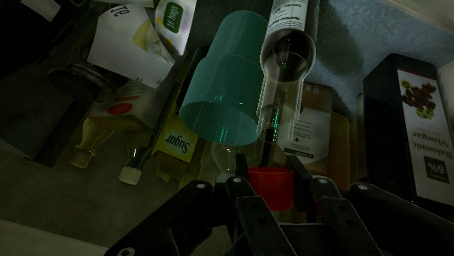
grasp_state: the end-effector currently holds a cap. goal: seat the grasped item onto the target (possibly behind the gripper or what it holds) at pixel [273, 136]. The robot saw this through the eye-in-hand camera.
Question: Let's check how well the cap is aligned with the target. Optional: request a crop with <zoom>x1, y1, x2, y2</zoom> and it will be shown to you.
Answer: <zoom>170, 100, 300, 230</zoom>
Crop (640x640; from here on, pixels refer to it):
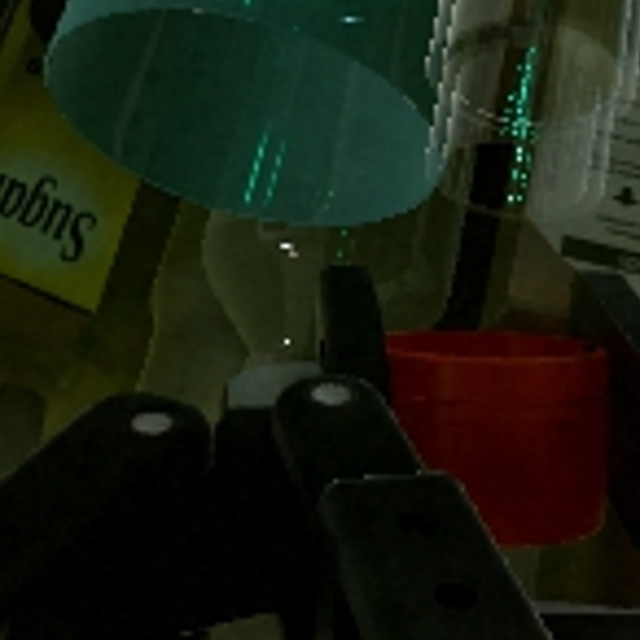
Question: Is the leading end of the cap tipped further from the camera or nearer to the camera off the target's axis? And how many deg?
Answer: 27.0° nearer
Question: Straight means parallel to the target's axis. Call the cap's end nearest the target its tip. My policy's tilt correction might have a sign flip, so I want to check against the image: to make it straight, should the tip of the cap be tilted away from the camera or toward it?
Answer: The tip should be tilted away from the camera.
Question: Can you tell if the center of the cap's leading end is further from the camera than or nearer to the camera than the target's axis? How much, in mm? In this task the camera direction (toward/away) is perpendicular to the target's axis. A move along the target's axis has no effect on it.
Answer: 2.9 mm nearer
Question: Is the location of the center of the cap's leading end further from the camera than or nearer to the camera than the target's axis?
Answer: nearer
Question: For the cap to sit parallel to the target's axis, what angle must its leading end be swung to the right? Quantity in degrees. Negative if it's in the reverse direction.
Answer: 8.9
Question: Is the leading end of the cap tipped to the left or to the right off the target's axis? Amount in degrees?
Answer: 8.9° left
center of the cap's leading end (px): (484, 343)
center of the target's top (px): (511, 180)
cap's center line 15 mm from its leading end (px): (483, 457)
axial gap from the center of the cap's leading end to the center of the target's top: 26.7 mm
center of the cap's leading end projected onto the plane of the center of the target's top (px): (513, 170)
